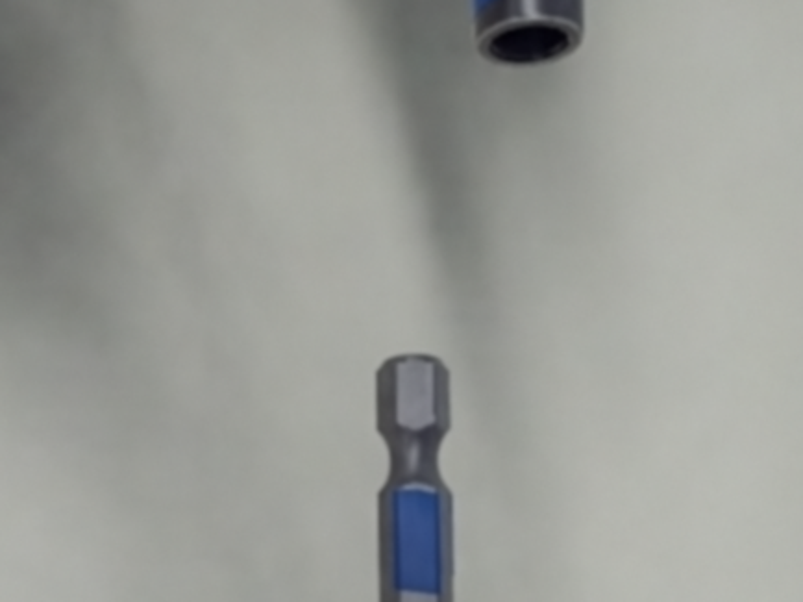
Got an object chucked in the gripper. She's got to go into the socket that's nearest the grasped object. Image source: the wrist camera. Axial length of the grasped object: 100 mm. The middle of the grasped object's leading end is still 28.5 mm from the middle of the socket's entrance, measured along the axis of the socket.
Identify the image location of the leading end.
(412, 360)
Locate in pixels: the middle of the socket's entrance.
(528, 44)
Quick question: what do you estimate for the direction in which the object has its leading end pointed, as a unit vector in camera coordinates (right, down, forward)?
[-0.01, -1.00, 0.06]
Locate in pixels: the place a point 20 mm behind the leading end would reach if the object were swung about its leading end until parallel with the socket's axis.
(415, 570)
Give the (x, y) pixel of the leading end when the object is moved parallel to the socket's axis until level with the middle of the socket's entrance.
(407, 57)
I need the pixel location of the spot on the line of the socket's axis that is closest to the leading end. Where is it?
(533, 353)
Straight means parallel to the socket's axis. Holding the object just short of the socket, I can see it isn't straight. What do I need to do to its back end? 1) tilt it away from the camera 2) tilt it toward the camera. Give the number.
1
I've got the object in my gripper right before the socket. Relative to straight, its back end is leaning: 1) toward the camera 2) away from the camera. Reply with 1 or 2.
1
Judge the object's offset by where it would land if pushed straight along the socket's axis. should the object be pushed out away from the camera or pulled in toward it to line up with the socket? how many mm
pulled in toward the camera, 0.9 mm
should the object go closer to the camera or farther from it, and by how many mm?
closer to the camera, 0.9 mm
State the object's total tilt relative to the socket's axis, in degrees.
4°
